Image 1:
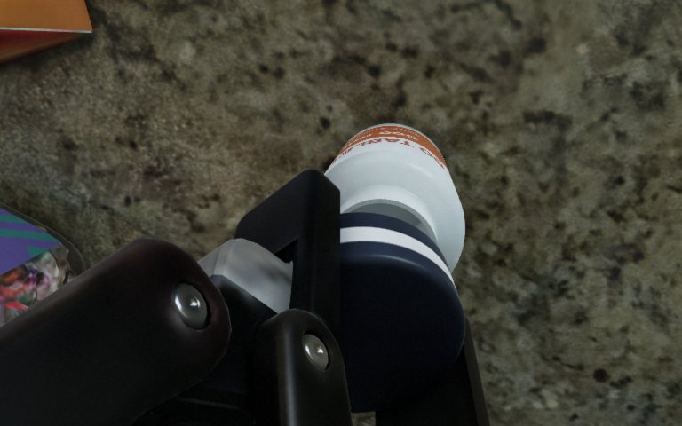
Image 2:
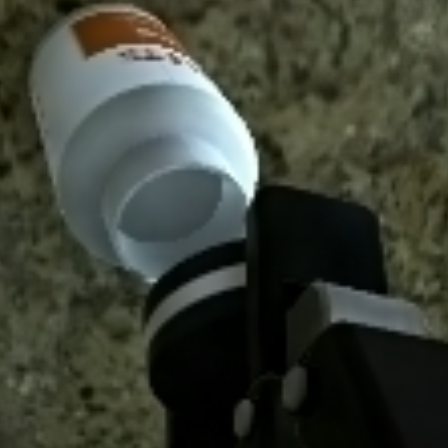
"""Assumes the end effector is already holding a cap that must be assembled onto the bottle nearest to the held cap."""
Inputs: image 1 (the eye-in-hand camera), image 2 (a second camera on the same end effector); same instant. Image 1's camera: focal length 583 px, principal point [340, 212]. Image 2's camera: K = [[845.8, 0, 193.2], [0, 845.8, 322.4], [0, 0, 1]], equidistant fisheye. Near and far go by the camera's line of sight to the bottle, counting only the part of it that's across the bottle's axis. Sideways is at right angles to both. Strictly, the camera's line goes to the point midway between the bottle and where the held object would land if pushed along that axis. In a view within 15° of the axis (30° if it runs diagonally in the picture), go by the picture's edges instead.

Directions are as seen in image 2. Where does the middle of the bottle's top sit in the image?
[182, 226]
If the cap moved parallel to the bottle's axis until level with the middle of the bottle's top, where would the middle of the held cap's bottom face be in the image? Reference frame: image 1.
[365, 234]
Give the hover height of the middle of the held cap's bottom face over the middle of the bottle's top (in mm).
41.9 mm
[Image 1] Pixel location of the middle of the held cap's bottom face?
[352, 293]
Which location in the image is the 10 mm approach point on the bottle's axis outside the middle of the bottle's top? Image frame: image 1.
[378, 267]
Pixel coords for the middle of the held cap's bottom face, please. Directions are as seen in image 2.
[252, 306]
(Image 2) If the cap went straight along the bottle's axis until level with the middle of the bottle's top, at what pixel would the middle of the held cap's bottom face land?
[192, 199]
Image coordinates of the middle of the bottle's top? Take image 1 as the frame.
[380, 254]
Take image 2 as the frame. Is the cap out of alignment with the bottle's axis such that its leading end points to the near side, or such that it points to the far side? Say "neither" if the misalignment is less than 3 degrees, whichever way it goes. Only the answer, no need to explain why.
Near side
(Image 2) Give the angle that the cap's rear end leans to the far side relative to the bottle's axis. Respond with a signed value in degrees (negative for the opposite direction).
14
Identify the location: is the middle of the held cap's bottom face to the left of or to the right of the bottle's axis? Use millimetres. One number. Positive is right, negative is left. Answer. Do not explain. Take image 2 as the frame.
4.9
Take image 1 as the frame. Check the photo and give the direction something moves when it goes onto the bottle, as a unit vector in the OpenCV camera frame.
[0.10, -0.25, 0.96]
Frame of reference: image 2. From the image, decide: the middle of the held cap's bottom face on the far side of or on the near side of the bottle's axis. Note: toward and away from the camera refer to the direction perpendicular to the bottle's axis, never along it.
Near side
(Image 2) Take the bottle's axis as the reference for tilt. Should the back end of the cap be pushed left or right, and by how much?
Right, 15°
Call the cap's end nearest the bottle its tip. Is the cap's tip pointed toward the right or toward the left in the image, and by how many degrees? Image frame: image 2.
Toward the right, 15°
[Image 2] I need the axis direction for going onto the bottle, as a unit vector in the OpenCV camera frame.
[-0.26, -0.58, 0.77]
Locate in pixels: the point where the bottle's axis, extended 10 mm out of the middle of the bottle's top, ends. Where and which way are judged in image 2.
[193, 249]
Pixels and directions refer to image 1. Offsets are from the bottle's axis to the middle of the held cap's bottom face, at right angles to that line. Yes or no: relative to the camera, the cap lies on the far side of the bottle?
No
